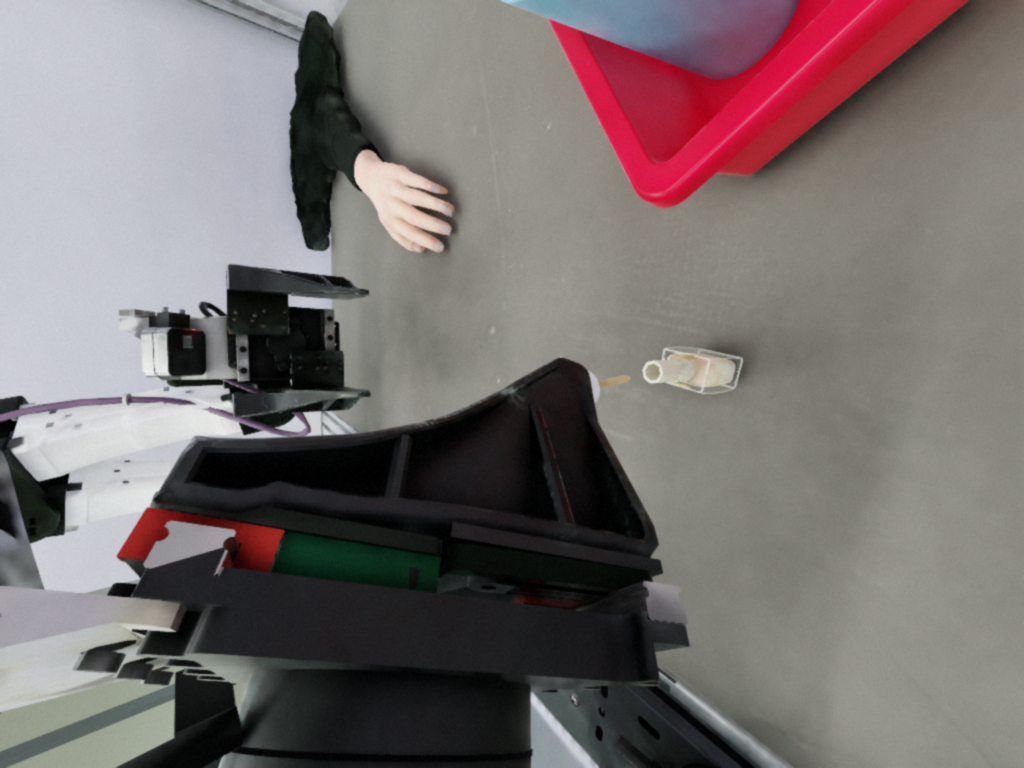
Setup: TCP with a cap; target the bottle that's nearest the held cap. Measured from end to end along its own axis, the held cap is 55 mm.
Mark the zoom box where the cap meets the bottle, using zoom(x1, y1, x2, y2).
zoom(580, 340, 680, 440)
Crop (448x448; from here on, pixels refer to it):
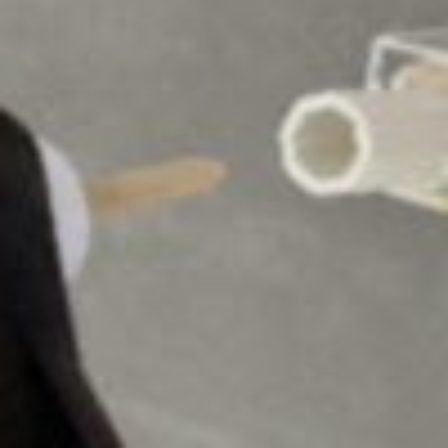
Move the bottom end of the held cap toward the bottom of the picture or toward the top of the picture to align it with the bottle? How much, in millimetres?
up, 1.9 mm
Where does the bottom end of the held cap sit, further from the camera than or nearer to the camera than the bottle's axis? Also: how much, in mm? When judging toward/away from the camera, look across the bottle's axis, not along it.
further, 0.7 mm
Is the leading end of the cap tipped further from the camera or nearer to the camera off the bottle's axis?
nearer
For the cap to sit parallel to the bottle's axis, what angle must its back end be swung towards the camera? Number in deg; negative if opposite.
3
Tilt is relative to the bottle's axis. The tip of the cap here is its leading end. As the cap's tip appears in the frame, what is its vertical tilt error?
Tip tilted up
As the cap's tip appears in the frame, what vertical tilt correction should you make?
Tip tilted down
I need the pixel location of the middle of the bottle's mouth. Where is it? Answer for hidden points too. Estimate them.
(325, 143)
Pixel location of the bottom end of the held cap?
(215, 170)
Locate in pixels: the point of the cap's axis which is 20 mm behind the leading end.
(80, 202)
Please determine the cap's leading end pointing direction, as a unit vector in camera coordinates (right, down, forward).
[0.80, -0.16, 0.58]
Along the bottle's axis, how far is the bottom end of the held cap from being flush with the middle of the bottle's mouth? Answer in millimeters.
18.4 mm
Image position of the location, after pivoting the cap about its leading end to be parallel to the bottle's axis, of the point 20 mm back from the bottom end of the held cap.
(85, 180)
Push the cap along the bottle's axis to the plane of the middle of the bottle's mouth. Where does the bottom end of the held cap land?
(321, 161)
